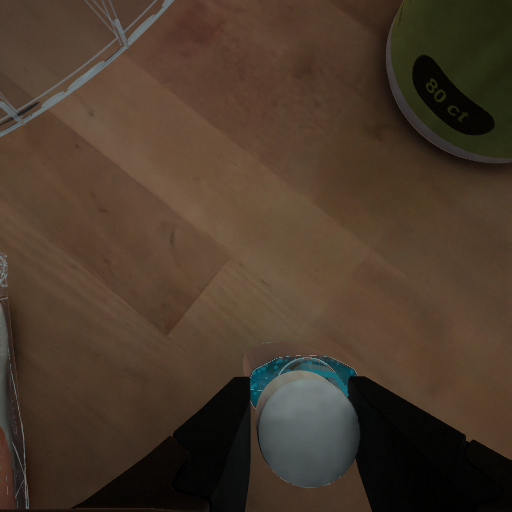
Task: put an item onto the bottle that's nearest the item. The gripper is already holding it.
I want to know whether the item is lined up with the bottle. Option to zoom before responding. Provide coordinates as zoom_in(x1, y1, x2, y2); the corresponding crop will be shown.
zoom_in(190, 322, 380, 512)
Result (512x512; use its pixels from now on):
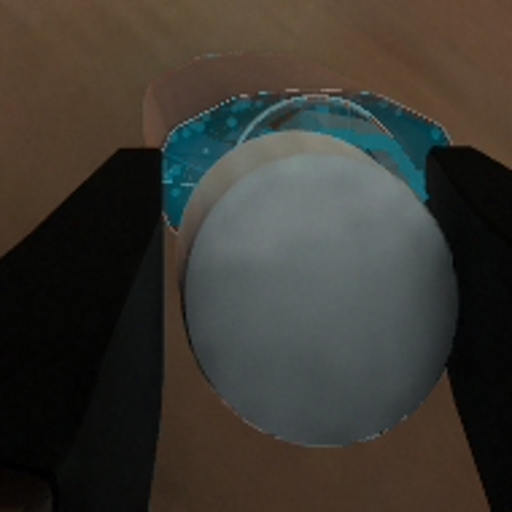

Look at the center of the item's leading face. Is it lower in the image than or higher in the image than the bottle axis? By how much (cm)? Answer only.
lower, 0.28 cm

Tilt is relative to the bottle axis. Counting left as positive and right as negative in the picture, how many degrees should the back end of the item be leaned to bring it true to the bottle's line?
-3°

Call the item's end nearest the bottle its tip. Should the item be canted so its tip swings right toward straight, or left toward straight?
Left

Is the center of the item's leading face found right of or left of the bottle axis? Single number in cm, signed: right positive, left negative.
-0.55

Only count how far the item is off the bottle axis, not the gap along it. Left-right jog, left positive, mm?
-5.5 mm

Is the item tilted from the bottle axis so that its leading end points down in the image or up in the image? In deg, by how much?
down, 4 degrees

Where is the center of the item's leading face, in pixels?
[297, 256]

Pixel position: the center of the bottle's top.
[346, 217]

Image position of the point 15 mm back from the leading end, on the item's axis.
[316, 288]

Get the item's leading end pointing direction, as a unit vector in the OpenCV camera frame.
[0.00, 0.21, 0.98]

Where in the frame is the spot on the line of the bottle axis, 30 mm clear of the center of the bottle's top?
[430, 306]

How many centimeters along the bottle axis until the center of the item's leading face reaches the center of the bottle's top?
0.37 cm

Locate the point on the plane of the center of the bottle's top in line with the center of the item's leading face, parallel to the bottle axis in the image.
[291, 247]

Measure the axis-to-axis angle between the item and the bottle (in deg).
5 degrees
